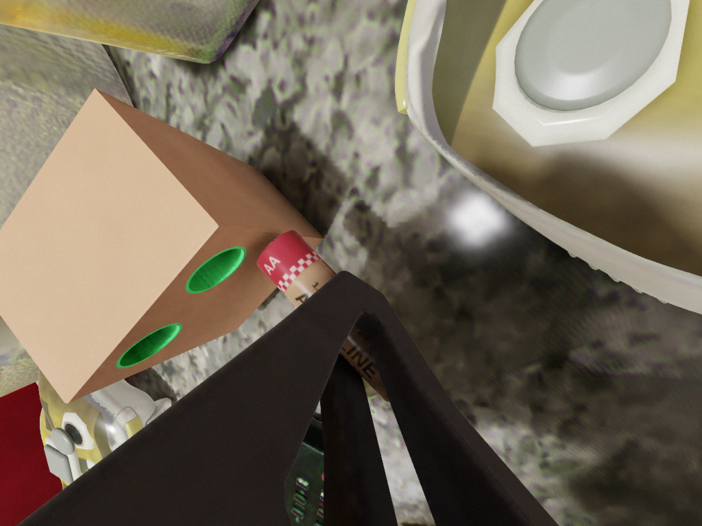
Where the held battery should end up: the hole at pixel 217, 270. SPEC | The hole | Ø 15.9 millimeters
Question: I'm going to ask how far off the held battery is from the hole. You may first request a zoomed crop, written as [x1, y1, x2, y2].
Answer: [140, 140, 390, 390]
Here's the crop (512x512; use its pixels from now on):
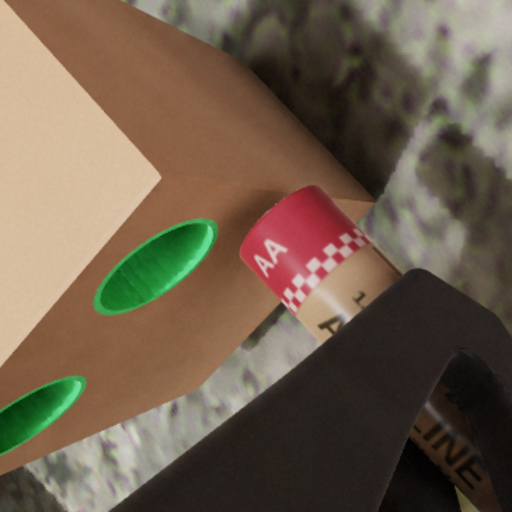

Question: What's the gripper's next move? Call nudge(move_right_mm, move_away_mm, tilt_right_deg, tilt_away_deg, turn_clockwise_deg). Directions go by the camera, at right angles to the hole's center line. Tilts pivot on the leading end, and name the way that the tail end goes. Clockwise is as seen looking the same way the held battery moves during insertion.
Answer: nudge(-15.2, -1.7, -1, -1, 0)
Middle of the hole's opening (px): (159, 267)
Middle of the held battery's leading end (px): (274, 215)
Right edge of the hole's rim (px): (210, 227)
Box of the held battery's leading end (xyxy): [232, 177, 314, 252]
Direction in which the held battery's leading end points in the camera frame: [-0.70, -0.71, 0.10]
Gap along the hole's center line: 3.7 mm
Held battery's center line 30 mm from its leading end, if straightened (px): (426, 381)
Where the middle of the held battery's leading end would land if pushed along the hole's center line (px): (256, 196)
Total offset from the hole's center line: 15.3 mm
